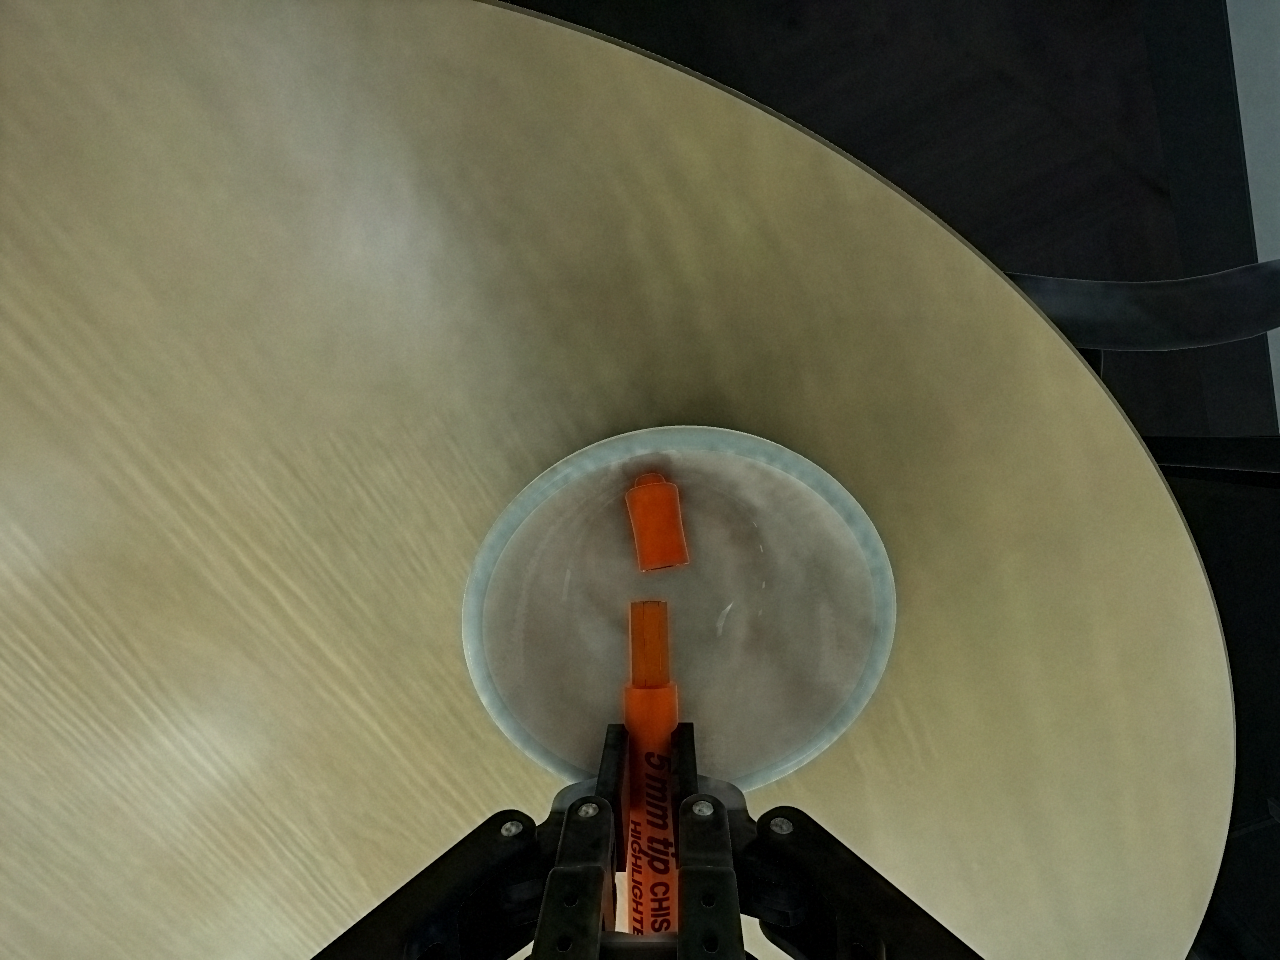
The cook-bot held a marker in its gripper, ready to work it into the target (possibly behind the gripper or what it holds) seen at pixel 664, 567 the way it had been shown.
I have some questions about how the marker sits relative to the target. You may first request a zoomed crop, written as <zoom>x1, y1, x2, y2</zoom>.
<zoom>530, 500, 780, 750</zoom>
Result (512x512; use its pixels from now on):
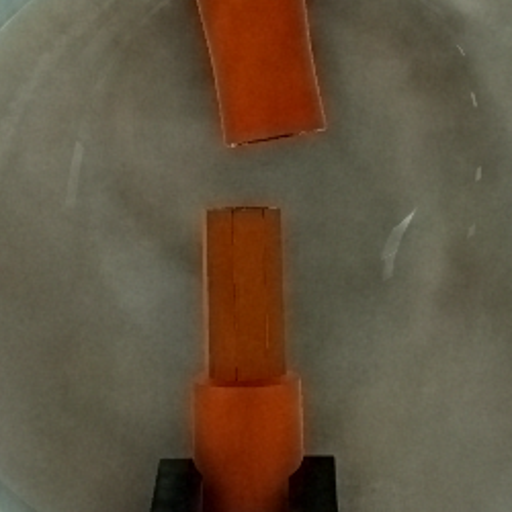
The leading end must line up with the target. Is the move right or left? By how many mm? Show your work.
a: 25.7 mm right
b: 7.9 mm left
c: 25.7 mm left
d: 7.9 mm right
Leading end at (240, 208), target at (276, 137)
Gap along the axis ≈ 10.5 mm
Pushed straight in, it lands at (230, 145)
Its miss has a component of 46.4 px left
Scale that way ≈ 5.89 px/mm
Offset = 46.4 / 5.89 = 7.9 mm
Final answer: d
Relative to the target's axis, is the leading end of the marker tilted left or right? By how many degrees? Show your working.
Leading end at (240, 208)
30 mm back along its center line: (246, 396)
If it were straight, that would be at (272, 394)
The difference has a component of 26.3 px left
At about 6.14 px/mm, that's 26.3 / 6.14 = 4.3 mm
Its tail end leans asin(4.3 / 30) = 8° that way, so its leading end points right
Final answer: Right, 8°
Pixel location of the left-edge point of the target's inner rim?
(232, 145)
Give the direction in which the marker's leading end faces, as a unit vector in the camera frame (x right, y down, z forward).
[-0.03, -0.98, 0.19]
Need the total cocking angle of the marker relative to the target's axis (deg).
8°
